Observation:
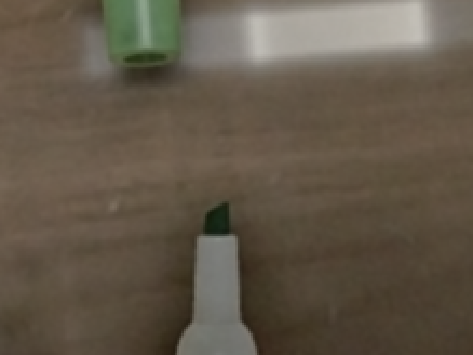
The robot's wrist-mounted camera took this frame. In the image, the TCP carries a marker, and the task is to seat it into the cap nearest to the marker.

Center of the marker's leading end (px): (220, 202)
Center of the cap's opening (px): (145, 58)
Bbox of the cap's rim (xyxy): [123, 52, 167, 63]
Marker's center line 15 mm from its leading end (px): (220, 279)
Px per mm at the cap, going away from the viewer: 1.1
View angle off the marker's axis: 88.6°
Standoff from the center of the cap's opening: 31.7 mm
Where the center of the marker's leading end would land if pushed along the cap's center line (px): (207, 47)
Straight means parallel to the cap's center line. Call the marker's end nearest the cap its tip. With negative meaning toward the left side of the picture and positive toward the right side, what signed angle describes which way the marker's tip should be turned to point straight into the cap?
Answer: -5.1°
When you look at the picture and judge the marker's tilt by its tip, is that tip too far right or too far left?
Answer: The tip is too far right.
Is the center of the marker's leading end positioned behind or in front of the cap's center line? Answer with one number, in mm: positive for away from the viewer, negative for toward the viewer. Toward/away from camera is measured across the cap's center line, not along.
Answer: -5.4
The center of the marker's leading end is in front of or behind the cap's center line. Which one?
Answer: In front
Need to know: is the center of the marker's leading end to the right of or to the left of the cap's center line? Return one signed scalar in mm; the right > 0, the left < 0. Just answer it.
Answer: 13.0
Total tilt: 5.1°
